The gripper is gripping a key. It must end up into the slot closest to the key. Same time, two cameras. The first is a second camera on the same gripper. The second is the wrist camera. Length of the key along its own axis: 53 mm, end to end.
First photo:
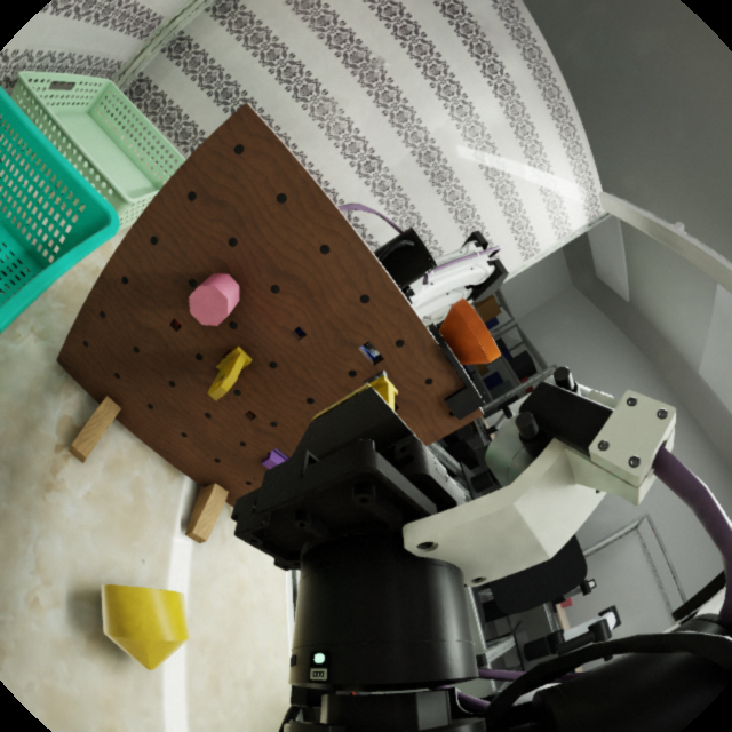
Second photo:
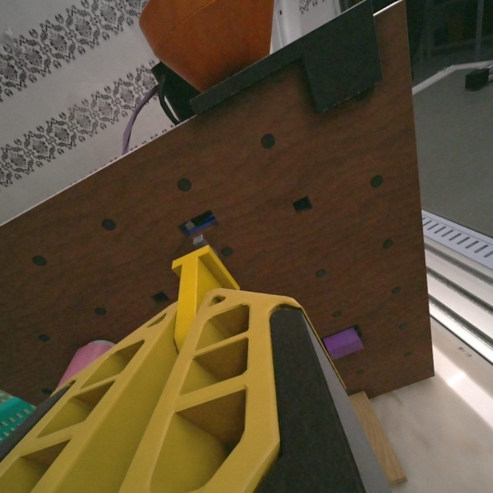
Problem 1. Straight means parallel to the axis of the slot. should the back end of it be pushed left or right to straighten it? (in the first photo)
right
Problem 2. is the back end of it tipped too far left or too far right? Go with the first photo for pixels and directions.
left
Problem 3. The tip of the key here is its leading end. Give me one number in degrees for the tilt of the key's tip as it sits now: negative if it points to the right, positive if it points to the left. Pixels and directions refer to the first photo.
-5.1°
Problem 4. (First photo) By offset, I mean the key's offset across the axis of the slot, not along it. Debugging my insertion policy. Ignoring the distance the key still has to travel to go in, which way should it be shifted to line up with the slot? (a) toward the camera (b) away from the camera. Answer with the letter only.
a
